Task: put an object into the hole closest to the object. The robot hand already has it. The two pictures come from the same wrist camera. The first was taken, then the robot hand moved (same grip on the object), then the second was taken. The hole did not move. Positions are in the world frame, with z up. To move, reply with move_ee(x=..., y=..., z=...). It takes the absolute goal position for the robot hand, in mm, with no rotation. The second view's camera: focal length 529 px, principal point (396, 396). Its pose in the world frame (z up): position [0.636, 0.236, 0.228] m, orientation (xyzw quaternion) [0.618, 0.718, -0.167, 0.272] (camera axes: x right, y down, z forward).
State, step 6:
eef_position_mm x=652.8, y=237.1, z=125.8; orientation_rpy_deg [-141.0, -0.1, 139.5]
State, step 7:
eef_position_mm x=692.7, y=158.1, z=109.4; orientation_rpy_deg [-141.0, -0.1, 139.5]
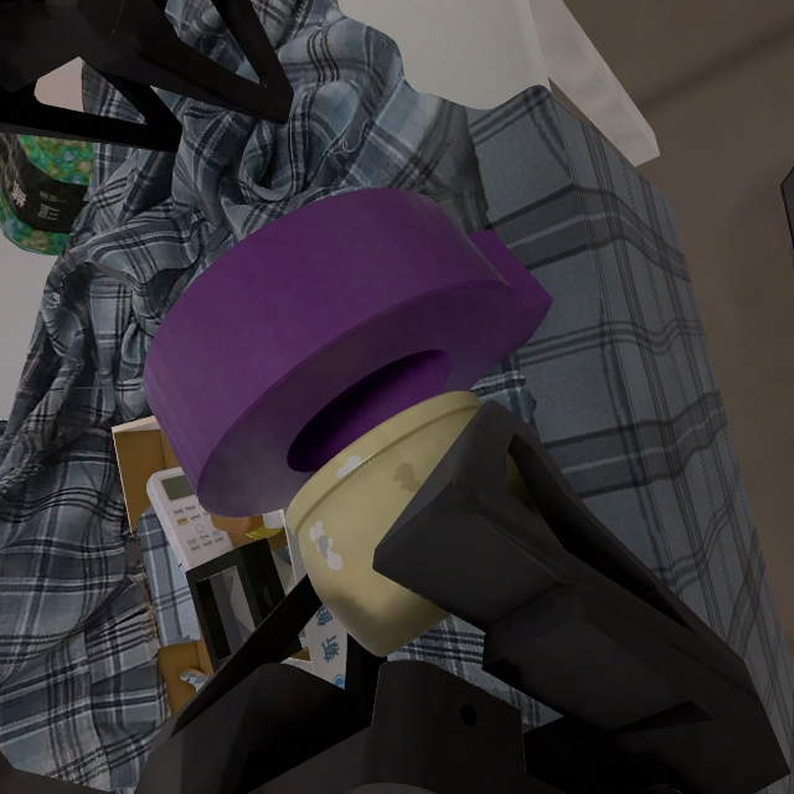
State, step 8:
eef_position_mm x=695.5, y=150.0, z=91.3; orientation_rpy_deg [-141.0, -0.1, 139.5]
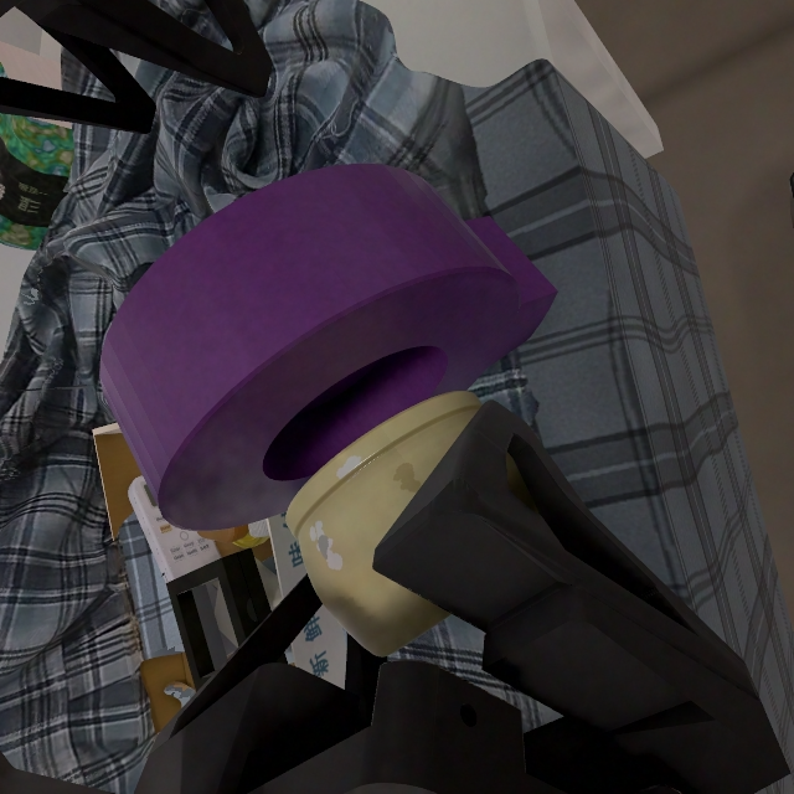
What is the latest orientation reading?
[-141.0, -0.1, 139.5]
